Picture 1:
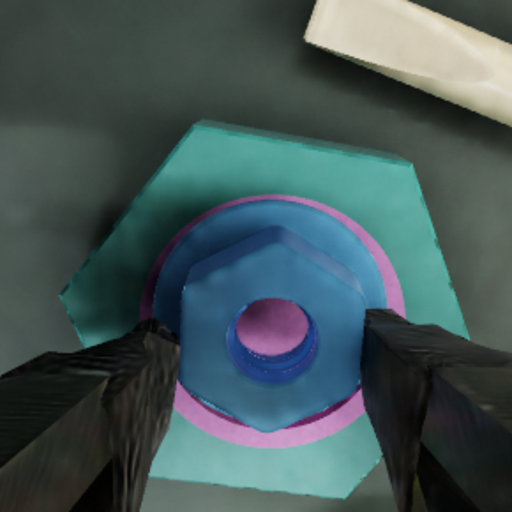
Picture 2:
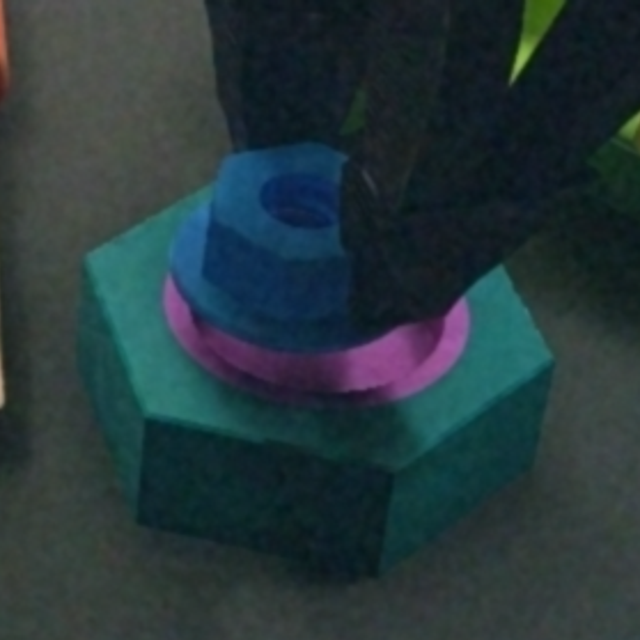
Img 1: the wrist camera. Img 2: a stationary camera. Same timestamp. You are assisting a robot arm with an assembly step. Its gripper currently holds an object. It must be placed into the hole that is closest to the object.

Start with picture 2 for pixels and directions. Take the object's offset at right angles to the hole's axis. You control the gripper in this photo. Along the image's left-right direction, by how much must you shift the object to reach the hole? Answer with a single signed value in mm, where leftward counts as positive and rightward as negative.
-3.7 mm
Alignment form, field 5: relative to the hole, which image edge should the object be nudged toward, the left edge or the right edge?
Right edge
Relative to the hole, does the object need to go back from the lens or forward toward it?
Back from the lens, 2.8 mm.
